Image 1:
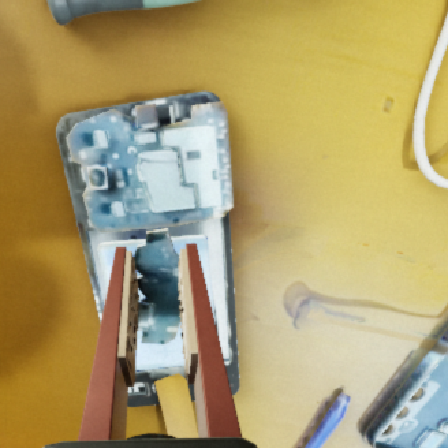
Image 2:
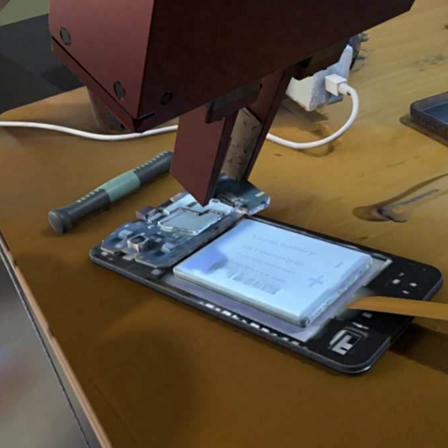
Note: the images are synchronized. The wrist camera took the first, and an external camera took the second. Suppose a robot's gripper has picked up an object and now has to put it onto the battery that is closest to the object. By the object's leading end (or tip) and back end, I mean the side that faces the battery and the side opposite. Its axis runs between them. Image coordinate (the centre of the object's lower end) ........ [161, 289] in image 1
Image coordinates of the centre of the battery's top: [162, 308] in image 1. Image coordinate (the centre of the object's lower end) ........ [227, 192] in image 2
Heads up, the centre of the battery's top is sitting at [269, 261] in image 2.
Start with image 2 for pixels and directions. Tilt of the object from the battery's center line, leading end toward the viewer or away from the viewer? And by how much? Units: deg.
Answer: away, 1 degree

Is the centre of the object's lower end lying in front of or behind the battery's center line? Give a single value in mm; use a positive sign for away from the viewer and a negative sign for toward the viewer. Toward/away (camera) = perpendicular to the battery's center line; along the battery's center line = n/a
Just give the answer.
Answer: 17.3
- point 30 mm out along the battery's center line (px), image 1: [162, 339]
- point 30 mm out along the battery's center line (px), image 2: [262, 204]
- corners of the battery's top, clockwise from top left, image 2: [170, 268], [242, 216], [374, 255], [304, 322]
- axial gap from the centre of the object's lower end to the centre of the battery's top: 29.4 mm
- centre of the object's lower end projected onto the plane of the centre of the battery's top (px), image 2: [235, 246]
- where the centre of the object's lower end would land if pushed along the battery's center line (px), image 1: [161, 266]
